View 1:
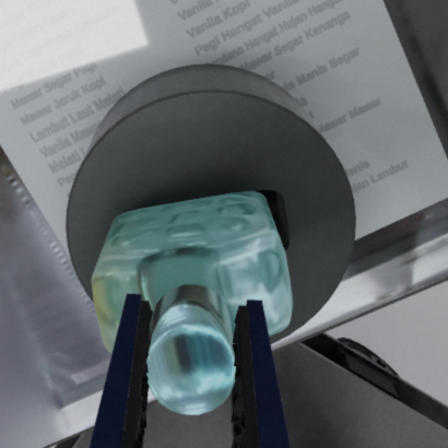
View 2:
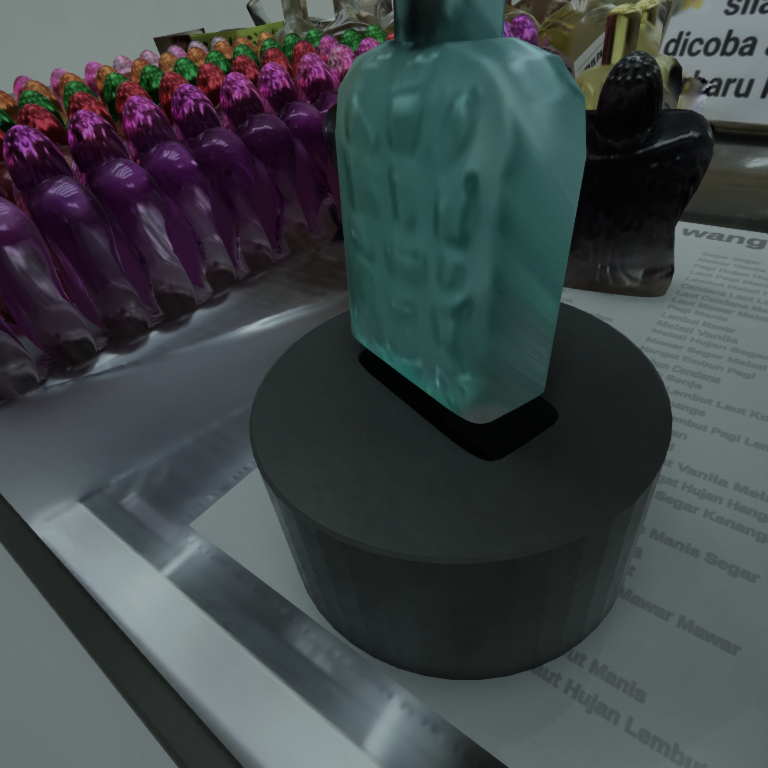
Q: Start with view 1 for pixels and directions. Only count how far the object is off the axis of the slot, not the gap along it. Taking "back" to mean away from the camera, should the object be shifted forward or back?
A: back

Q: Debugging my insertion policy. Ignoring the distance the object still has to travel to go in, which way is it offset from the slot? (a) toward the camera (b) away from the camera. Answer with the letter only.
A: a

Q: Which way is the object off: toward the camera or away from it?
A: Toward the camera, 1 mm.

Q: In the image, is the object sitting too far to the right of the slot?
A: No

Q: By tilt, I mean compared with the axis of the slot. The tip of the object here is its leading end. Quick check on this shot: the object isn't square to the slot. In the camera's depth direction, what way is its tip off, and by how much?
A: Away from the camera, 5°

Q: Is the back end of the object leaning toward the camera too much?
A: Yes
